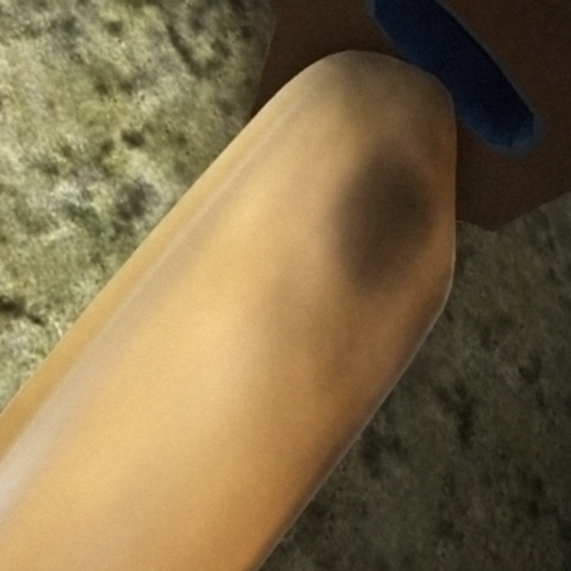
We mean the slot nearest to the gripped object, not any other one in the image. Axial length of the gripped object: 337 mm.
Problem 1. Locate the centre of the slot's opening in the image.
(454, 65)
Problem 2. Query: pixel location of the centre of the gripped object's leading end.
(419, 97)
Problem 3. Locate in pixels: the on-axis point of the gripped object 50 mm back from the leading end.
(274, 292)
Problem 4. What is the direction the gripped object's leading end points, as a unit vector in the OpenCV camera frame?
[0.52, -0.58, 0.63]
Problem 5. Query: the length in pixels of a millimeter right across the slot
6.6
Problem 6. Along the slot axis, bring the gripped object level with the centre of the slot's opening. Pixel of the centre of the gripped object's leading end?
(437, 67)
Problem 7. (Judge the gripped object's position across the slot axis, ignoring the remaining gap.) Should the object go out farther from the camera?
No
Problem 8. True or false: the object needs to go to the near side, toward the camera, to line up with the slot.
True
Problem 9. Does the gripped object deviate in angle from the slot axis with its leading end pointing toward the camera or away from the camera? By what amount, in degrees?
Away, 1 degree
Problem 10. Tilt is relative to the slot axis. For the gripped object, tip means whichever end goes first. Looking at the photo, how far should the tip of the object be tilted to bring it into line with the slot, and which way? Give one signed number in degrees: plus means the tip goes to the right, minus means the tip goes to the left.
-3°
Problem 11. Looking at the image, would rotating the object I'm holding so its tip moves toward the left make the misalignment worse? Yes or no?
No
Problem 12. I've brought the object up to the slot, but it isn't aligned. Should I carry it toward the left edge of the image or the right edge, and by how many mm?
The right edge, 2.2 mm
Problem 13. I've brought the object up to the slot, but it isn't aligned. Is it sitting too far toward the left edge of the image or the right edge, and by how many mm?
The left edge, 2.2 mm
